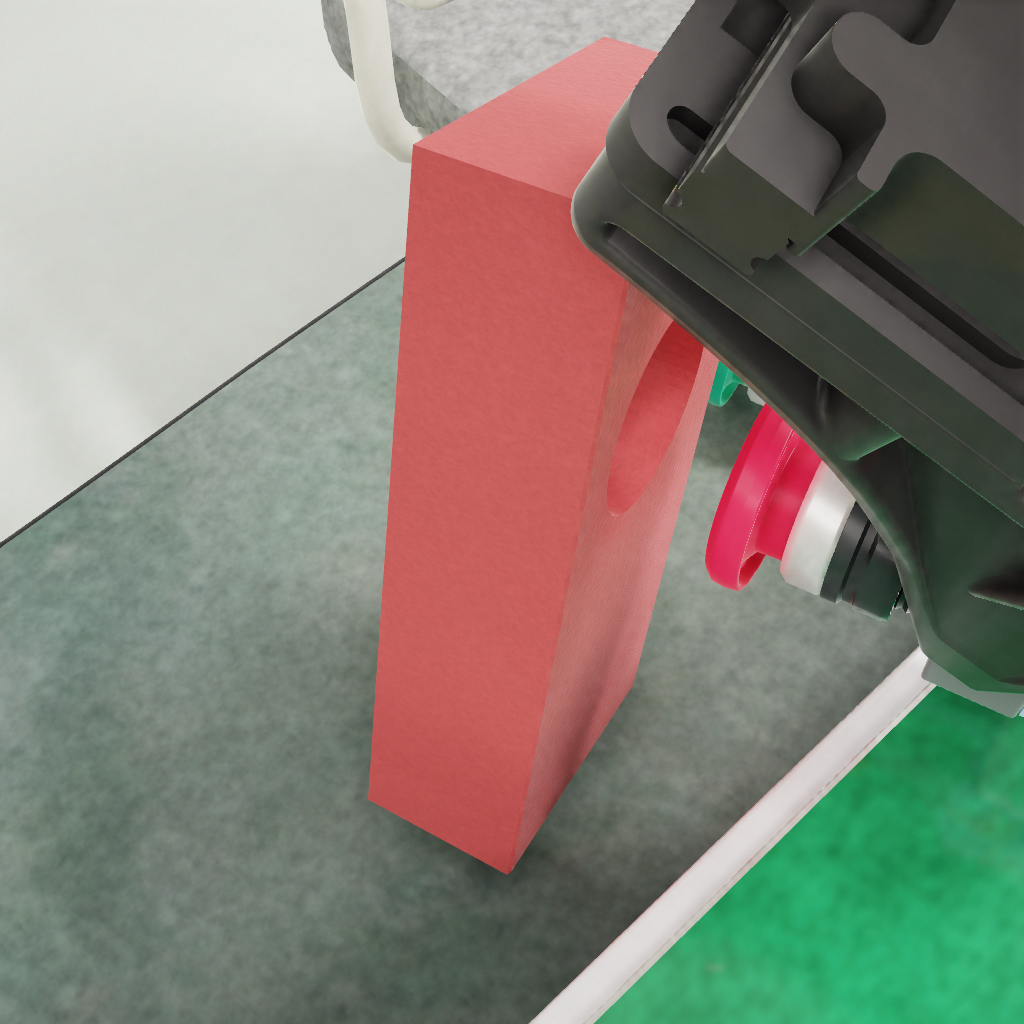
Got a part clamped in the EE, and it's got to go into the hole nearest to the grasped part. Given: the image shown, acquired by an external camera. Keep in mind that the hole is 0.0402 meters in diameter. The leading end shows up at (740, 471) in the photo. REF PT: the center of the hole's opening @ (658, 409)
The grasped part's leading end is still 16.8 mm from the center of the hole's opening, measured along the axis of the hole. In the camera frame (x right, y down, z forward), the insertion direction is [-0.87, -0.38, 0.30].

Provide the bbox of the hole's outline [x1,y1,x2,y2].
[607, 299, 706, 515]
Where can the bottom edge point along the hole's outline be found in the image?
(615, 516)
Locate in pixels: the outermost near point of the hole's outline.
(632, 397)
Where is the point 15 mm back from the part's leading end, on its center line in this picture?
(822, 504)
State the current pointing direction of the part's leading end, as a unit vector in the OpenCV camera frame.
[-0.87, -0.39, 0.31]
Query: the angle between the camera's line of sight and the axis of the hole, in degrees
77
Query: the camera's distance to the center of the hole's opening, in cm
21.5 cm
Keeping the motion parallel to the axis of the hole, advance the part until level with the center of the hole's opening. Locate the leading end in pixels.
(652, 436)
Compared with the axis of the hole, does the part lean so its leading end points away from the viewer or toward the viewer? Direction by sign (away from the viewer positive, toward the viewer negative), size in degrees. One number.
1
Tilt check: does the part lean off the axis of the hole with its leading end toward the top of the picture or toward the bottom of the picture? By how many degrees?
0°
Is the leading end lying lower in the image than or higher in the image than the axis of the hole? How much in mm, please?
5 mm lower
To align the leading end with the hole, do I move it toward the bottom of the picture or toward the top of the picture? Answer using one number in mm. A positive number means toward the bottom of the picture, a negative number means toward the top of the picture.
-5
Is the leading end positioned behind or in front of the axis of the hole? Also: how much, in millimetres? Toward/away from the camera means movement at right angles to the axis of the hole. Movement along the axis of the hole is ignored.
3 mm behind
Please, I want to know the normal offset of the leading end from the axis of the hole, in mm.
6
